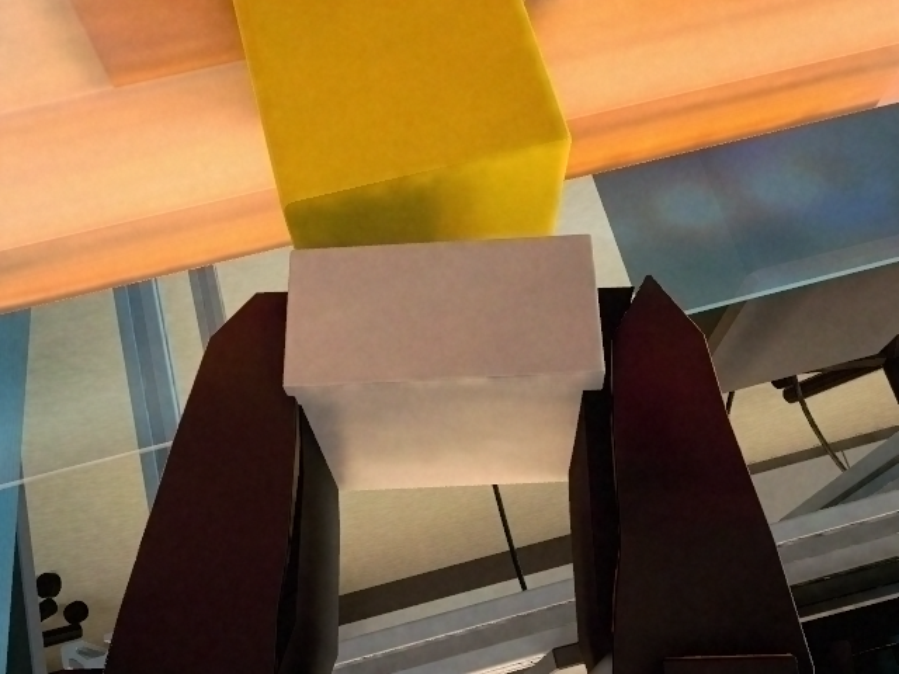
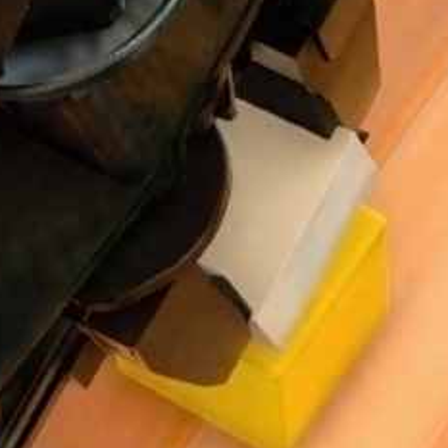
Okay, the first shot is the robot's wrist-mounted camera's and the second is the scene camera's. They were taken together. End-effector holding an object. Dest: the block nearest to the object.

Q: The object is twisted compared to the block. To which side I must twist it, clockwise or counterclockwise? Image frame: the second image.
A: Clockwise
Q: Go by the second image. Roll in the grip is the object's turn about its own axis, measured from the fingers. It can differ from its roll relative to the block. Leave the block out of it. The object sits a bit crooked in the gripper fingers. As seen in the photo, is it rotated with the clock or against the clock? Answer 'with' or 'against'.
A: against
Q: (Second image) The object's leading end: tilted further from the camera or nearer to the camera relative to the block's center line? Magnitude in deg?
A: further, 7 degrees
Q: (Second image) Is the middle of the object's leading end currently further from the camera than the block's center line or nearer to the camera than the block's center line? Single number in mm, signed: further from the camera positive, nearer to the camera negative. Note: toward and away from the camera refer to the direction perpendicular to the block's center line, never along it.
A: -0.3
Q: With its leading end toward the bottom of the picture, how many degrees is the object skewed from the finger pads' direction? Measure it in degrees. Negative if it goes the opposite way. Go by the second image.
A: 0
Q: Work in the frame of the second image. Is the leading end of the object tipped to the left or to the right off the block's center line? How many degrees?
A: right, 13 degrees
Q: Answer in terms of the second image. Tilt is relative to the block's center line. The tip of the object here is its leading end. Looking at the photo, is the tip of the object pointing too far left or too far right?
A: It's pointing too far right.
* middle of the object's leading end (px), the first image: (449, 312)
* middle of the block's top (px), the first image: (433, 242)
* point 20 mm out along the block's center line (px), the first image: (481, 410)
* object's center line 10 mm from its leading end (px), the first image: (452, 398)
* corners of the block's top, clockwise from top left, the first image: (279, 208), (577, 138), (551, 268), (316, 325)
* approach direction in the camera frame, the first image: [-0.26, -0.90, 0.36]
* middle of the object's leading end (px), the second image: (239, 221)
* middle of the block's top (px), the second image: (244, 248)
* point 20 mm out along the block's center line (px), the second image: (236, 178)
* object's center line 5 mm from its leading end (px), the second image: (230, 209)
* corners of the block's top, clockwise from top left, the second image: (212, 120), (391, 215), (276, 380), (96, 280)
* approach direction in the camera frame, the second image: [0.03, 0.45, 0.89]
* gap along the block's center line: 8.6 mm
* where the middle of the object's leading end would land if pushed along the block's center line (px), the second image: (243, 250)
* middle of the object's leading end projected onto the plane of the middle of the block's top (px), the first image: (429, 243)
